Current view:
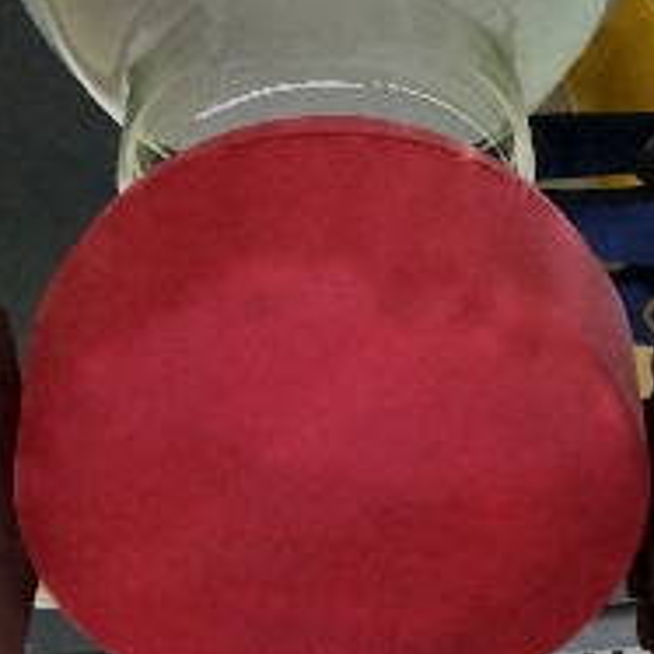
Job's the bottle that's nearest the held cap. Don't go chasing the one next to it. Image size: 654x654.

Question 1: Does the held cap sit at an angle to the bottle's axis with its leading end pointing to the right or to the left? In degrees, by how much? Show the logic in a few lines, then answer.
Leading end at (328, 349)
10 mm back along its center line: (330, 445)
If it were straight, that would be at (330, 475)
The difference has a component of 0.1 px to the left
At about 15.64 px/mm, that's 0.1 / 15.64 = 0.0 mm
Its tail end leans asin(0.0 / 10) = 0° that way
Answer: 0°
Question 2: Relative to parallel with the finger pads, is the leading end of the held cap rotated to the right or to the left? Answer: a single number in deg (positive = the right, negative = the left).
0
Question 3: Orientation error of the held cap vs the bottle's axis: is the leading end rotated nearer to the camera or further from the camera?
further
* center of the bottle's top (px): (326, 226)
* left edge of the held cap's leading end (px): (61, 354)
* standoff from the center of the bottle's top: 11.0 mm
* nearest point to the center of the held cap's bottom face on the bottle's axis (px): (328, 347)
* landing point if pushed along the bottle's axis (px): (326, 229)
